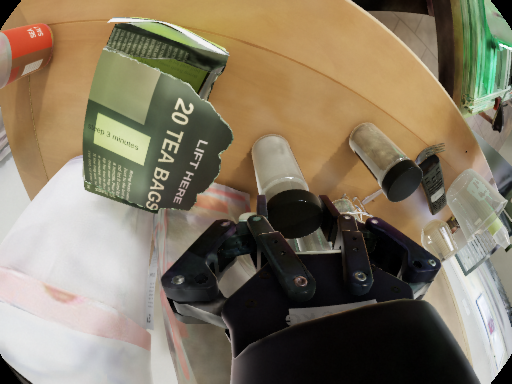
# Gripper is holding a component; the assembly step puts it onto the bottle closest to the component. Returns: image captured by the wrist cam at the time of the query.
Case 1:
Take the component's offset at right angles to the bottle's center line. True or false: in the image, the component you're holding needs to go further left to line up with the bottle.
True
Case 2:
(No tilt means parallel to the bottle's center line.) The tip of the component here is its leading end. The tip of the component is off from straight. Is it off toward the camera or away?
away
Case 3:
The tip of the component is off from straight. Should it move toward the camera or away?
toward
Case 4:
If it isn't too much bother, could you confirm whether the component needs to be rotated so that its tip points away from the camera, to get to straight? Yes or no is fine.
No
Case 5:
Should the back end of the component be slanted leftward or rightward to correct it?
It should be slanted rightward.
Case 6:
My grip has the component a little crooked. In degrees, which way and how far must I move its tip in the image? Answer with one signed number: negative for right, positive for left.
7°
